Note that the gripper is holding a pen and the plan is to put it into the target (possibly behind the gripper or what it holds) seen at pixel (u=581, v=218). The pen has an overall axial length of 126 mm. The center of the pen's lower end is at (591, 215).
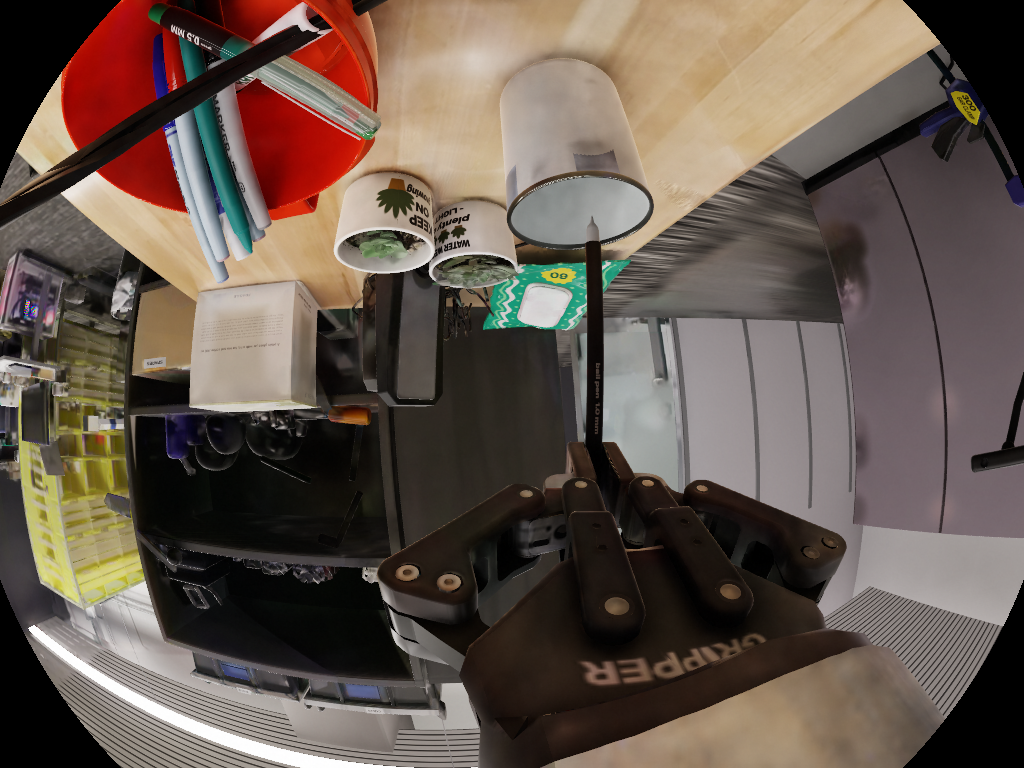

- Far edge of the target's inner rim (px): (587, 247)
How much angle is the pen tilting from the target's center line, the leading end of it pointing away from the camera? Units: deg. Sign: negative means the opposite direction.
-1
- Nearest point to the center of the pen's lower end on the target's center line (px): (582, 224)
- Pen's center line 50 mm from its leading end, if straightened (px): (607, 315)
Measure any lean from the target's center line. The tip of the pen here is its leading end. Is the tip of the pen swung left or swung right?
It's swung right.
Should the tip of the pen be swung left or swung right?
It should be swung left.
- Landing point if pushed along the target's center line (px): (590, 209)
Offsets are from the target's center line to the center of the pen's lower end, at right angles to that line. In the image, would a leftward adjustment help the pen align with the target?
Yes
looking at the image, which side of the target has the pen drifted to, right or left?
right
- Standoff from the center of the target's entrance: 4 mm
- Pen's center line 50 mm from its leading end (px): (595, 316)
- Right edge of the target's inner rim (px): (650, 210)
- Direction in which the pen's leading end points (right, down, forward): [0.02, -1.00, 0.05]
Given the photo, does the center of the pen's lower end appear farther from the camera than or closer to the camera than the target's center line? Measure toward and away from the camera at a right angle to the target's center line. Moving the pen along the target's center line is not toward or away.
Closer
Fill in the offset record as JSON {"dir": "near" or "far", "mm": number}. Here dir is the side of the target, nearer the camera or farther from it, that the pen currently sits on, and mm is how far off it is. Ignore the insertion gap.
{"dir": "near", "mm": 7}
